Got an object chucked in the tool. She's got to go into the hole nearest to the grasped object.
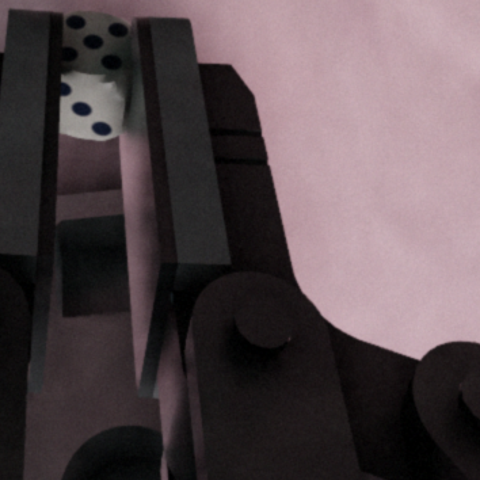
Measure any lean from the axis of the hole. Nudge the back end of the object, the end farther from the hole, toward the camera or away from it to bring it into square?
Away from it
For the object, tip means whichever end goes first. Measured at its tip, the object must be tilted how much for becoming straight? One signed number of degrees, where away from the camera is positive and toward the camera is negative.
-5°
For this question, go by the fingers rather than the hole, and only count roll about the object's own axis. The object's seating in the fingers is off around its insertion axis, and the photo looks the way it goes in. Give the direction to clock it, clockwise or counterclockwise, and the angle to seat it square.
counterclockwise, 10°
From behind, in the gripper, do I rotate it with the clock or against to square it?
against
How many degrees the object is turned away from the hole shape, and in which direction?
12° clockwise
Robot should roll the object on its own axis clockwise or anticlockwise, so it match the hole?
anticlockwise
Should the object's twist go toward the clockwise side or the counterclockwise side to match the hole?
counterclockwise
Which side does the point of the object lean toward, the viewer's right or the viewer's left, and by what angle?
The viewer's left, 11°
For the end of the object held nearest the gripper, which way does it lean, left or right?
right
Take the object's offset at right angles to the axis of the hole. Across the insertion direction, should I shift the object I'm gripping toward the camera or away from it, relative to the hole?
I should shift it away from the camera.
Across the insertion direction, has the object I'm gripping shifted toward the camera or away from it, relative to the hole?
It has shifted toward the camera.
